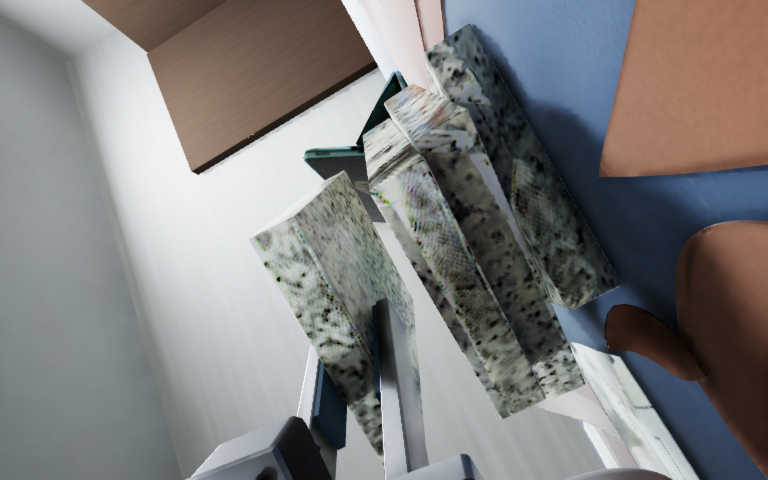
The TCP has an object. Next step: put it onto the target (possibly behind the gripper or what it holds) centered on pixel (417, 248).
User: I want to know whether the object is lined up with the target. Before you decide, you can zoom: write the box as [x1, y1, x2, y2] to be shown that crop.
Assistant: [220, 30, 670, 480]
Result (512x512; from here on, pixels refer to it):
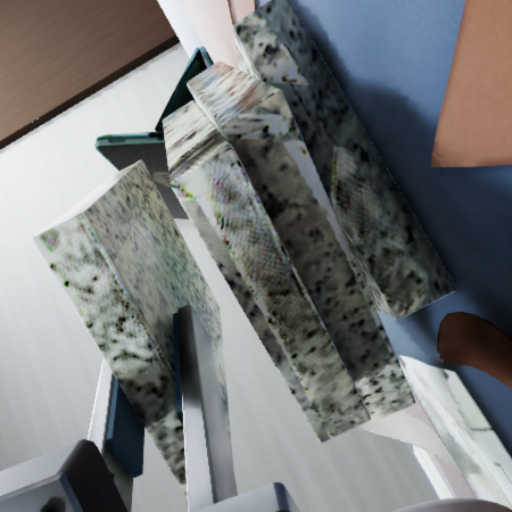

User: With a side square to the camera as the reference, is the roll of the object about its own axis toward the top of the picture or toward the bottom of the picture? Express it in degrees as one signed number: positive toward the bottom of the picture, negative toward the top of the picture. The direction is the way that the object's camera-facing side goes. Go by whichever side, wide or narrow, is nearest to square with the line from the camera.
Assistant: 18.8

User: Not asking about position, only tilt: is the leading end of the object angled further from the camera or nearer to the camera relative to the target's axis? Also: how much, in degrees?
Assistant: Nearer, 2.1 degrees

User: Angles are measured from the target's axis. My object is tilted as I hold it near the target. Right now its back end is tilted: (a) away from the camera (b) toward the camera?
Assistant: a

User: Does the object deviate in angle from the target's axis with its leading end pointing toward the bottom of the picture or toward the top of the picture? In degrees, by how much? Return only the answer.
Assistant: Down, 3.1 degrees

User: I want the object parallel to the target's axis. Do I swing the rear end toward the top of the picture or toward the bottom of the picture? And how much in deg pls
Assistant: Down, 3.1 degrees

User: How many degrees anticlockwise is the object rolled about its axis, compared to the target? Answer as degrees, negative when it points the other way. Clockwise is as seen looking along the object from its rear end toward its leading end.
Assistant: 6.3

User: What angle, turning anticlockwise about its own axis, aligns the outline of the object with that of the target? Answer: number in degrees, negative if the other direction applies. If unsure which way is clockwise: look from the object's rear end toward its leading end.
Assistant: -6.3

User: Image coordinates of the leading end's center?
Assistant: (177, 280)

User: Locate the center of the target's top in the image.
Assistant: (225, 249)

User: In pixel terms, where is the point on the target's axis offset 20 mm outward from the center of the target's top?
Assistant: (187, 268)

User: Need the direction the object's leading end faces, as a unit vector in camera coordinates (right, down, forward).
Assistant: [0.89, -0.42, -0.17]

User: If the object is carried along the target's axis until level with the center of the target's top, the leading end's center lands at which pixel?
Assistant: (228, 253)

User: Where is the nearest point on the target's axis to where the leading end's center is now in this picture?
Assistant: (171, 277)

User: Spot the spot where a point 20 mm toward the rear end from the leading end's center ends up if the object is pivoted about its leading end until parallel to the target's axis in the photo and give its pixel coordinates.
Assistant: (142, 298)
